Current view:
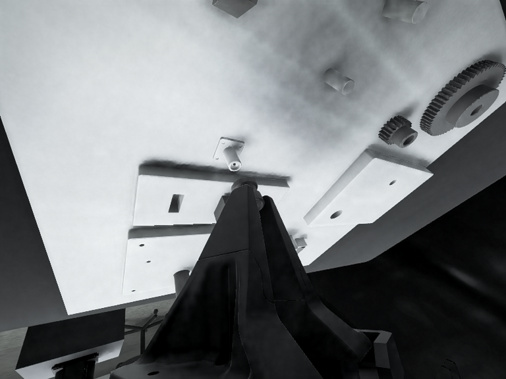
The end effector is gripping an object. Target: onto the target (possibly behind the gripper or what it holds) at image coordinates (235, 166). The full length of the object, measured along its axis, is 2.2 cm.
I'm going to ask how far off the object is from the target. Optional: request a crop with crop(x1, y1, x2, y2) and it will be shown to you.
crop(180, 130, 280, 230)
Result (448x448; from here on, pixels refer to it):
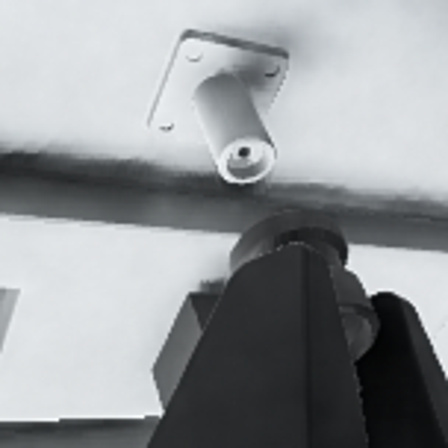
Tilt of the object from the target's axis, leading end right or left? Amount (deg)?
1° right
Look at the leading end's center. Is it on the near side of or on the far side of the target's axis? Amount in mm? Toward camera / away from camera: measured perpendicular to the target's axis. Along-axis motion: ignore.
1.7 mm to the near side
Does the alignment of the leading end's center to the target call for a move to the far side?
yes
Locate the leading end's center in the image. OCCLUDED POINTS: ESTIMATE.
(285,250)
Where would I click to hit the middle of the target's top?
(248,162)
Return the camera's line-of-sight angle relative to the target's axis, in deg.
44
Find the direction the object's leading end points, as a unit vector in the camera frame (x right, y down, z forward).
[-0.33, -0.72, 0.61]
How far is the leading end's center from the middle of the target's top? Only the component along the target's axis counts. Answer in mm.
18.5 mm
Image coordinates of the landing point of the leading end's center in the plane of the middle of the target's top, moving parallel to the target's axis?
(242,154)
